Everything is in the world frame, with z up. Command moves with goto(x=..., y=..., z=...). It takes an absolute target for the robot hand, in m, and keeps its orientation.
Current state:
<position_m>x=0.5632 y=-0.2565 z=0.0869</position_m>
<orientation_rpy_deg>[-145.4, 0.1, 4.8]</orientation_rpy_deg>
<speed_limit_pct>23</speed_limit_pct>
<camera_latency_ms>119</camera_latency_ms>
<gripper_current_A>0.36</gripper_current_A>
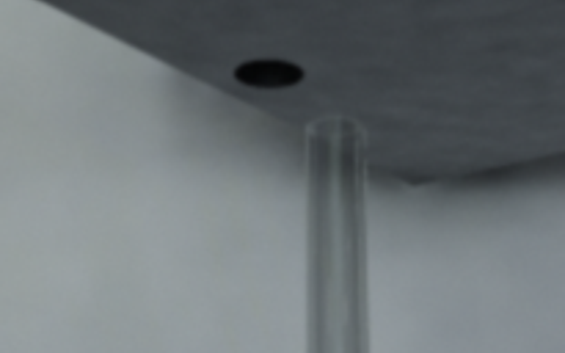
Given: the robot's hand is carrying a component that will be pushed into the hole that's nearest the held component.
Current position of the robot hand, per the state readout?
x=0.5632 y=-0.2565 z=0.0869
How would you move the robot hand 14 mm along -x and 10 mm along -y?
goto(x=0.5492, y=-0.2665, z=0.0869)
